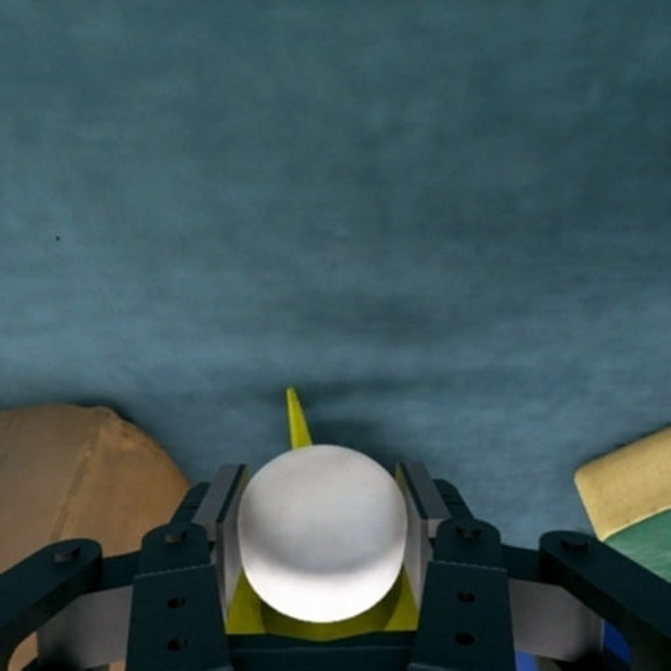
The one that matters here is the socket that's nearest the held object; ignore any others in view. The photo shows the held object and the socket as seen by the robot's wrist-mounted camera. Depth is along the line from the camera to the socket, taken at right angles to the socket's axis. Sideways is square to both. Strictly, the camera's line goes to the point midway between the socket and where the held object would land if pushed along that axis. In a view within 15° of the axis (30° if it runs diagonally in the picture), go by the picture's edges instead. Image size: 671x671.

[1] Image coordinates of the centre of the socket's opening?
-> (325, 576)
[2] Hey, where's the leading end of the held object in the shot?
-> (322, 540)
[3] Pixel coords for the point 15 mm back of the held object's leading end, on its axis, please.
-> (322, 504)
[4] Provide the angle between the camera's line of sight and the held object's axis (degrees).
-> 32 deg
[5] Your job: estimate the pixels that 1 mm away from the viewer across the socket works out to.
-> 3.5
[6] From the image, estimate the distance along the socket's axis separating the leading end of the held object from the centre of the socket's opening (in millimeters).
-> 15.5 mm
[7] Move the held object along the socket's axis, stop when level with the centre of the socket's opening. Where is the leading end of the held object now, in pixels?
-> (335, 567)
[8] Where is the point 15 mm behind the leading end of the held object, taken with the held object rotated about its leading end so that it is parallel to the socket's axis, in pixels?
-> (307, 509)
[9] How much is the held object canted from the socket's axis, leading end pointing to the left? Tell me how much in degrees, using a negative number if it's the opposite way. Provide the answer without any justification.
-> 14
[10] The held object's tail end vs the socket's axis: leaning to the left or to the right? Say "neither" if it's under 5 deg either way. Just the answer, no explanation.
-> Right
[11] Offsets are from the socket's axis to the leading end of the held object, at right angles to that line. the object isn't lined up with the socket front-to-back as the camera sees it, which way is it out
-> back, away from the camera
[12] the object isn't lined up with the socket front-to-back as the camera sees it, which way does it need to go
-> forward, toward the camera
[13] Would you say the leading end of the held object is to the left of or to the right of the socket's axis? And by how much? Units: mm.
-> Right, 3.6 mm
